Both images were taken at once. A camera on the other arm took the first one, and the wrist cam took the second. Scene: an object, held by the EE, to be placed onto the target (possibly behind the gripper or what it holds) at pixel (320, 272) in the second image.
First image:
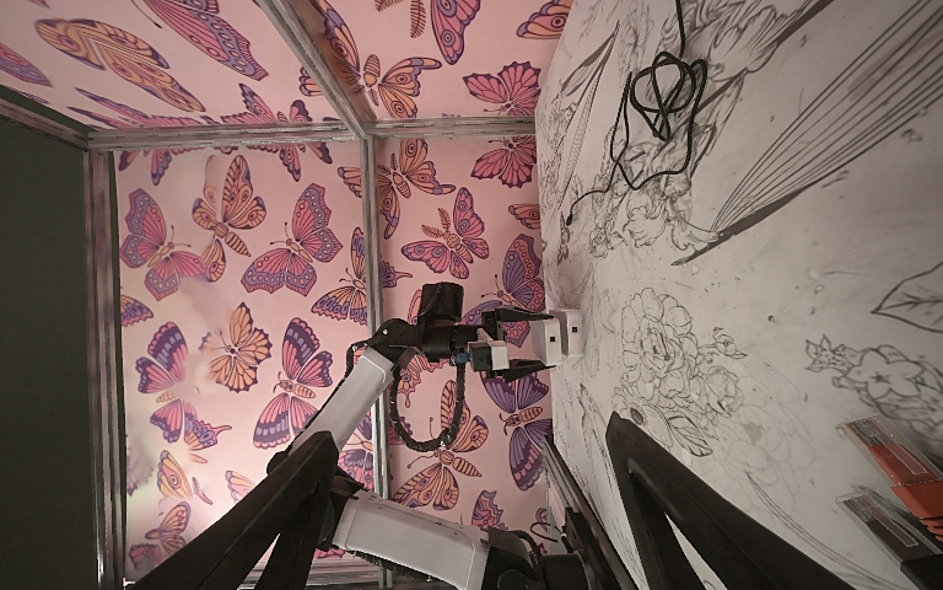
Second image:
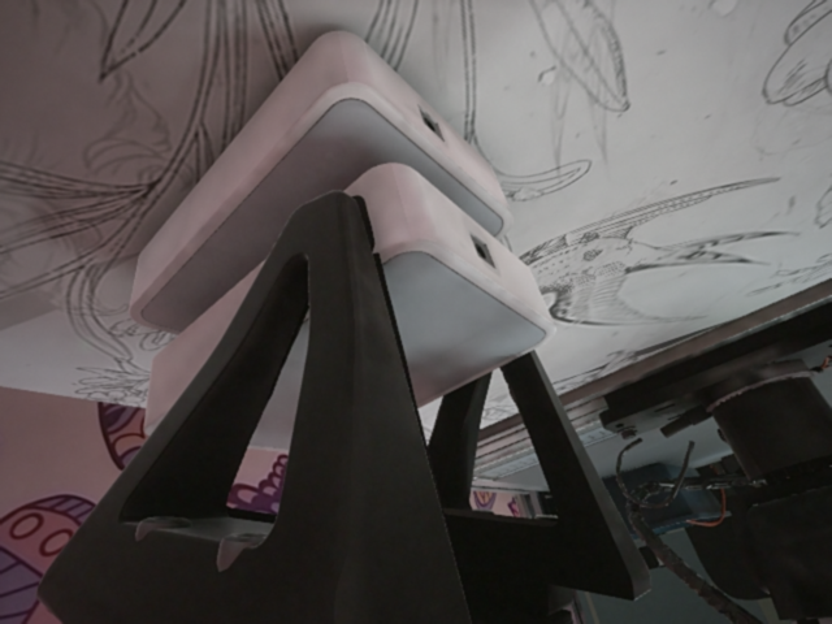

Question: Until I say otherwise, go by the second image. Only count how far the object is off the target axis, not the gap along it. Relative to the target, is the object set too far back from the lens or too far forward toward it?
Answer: Too far back from the lens, 9.8 mm.
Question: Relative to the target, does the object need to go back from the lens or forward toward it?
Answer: Forward toward the lens, 9.8 mm.
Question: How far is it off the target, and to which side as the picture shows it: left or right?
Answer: 4.6 mm to the right
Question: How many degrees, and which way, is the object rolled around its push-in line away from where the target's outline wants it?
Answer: 2° clockwise.
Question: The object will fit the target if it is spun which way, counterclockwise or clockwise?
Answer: counterclockwise
